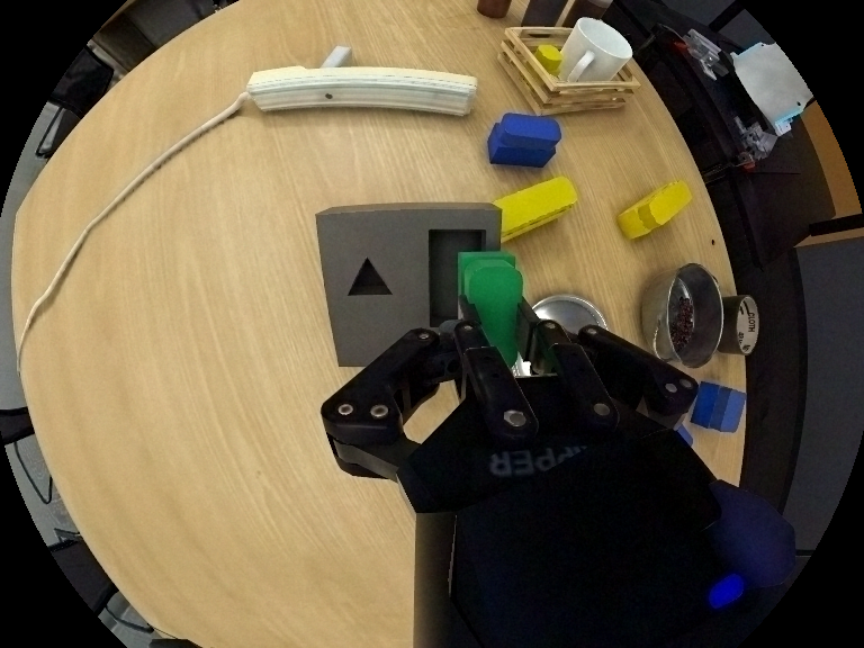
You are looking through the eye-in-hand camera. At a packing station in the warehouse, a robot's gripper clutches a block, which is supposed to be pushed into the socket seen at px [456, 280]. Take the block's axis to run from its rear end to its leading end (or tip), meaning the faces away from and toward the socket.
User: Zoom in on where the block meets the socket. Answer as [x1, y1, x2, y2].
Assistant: [340, 180, 560, 400]
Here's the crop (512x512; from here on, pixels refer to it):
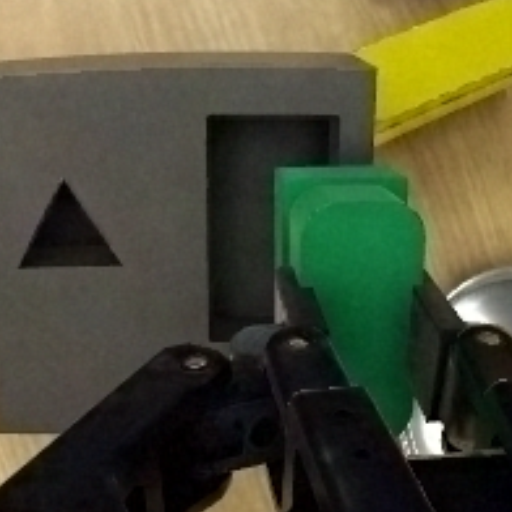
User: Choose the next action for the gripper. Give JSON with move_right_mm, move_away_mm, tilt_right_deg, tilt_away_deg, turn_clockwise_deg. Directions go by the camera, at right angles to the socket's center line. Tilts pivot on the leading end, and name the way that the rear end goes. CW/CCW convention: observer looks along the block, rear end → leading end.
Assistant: {"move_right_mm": -12.1, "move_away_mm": -16.0, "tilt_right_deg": -2, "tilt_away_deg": 5, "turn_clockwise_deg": 2}
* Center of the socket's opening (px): (271, 234)
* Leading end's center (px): (332, 279)
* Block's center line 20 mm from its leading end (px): (345, 304)
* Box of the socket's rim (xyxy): [205, 114, 341, 342]
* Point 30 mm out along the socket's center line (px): (281, 278)
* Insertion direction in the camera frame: [-0.01, -0.47, 0.88]
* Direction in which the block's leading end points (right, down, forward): [-0.01, -0.38, 0.93]
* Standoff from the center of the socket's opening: 6 mm
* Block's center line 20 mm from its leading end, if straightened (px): (344, 311)
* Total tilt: 6 deg
